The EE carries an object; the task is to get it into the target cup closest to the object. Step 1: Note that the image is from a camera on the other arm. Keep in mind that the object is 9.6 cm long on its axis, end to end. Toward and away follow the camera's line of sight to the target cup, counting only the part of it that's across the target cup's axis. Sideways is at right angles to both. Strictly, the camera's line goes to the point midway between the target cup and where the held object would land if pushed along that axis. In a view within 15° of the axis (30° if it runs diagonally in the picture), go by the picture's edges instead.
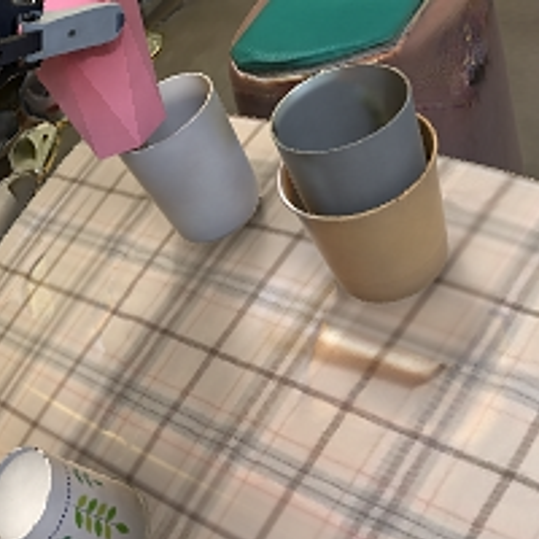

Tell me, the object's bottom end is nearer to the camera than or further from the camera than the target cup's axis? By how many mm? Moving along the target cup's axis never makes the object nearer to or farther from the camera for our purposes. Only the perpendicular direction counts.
Can't tell exactly from this view: somewhere between 16.0 mm nearer and 1.0 mm nearer. I'd look again from closer, or from another side.

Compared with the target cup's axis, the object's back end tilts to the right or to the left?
right

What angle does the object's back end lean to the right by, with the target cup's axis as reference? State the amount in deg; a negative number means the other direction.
+7
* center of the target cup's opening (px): (159, 111)
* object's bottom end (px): (126, 130)
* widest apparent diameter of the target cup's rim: 115 px
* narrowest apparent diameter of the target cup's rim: 52 px
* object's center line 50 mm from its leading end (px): (98, 67)
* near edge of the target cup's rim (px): (175, 134)
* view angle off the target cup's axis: 60°
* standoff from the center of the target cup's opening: 4.8 mm
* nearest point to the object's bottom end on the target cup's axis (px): (156, 106)
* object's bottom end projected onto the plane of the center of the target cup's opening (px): (129, 135)
